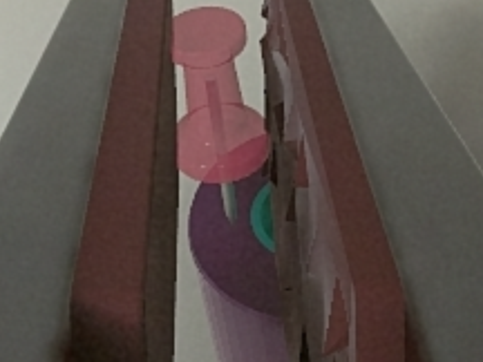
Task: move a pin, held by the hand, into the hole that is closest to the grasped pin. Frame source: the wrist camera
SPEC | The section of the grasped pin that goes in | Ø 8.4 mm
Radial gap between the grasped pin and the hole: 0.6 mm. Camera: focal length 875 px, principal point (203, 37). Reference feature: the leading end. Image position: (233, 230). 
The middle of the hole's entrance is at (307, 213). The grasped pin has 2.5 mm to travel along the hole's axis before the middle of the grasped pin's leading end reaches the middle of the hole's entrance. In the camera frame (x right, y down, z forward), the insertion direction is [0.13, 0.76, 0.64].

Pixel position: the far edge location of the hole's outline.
(301, 176)

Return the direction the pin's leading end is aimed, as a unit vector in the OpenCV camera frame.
[0.12, 0.82, 0.57]

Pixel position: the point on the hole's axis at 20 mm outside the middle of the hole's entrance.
(294, 66)

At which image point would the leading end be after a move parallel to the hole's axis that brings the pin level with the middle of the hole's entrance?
(236, 245)

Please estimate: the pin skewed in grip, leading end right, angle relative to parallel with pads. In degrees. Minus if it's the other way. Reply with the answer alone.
6

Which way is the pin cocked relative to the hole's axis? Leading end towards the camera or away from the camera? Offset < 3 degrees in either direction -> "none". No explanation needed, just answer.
towards

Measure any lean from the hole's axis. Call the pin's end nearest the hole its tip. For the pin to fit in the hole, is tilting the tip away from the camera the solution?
Yes

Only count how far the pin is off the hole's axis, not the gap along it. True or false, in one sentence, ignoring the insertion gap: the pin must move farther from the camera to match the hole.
True, it must move farther from the camera.

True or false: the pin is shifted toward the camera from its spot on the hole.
True
